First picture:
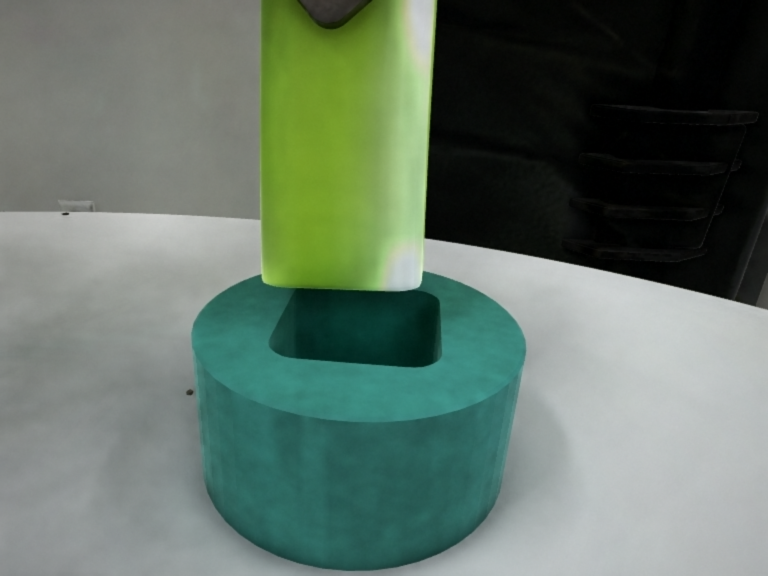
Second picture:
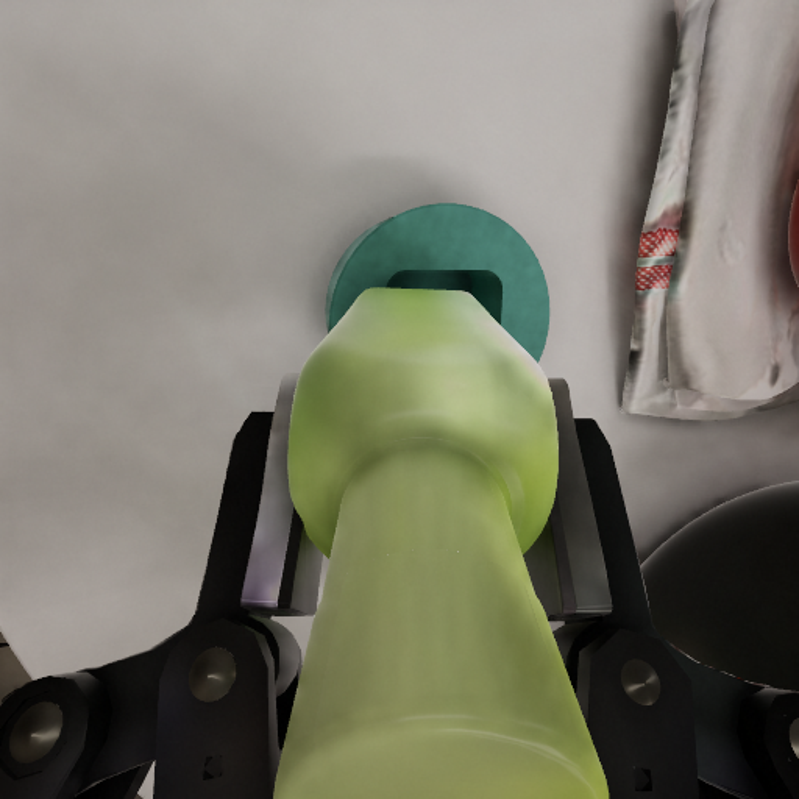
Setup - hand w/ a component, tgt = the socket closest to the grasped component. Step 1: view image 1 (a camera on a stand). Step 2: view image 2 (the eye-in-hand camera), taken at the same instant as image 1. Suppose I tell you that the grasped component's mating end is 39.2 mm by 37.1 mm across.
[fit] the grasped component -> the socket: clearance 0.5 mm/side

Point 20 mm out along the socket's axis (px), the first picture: [365, 239]
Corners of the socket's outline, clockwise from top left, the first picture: [299, 280], [438, 291], [444, 371], [260, 355]
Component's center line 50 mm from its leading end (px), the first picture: [351, 64]
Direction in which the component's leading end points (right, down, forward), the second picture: [0.02, -0.37, 0.93]
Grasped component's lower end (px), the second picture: [415, 347]
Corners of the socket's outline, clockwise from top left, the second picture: [385, 270], [505, 268], [497, 379], [387, 386]
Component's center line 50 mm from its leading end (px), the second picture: [420, 408]

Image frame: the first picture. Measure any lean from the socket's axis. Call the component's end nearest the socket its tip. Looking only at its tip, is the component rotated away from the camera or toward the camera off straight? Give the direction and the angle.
Toward the camera, 12°

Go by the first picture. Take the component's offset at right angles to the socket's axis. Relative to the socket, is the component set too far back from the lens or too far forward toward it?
Too far back from the lens, 11.8 mm.
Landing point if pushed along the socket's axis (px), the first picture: [348, 298]
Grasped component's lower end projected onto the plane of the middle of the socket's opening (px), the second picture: [411, 343]
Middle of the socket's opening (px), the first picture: [361, 319]
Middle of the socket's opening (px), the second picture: [445, 328]
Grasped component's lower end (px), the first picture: [349, 274]

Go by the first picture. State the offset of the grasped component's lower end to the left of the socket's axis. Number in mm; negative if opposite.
+3.5

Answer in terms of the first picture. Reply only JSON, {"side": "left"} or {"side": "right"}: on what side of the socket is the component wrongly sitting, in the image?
{"side": "left"}
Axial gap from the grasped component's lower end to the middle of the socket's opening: 6.4 mm
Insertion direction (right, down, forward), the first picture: [-0.06, 0.91, 0.40]
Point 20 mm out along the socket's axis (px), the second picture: [464, 339]

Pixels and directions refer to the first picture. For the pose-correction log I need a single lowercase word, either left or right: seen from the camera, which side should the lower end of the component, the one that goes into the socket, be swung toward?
left

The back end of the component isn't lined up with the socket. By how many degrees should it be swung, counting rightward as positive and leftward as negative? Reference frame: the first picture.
+2°
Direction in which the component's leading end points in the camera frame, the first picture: [-0.02, 0.98, 0.20]

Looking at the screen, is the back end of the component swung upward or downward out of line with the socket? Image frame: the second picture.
downward

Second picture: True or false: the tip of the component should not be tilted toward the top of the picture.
True
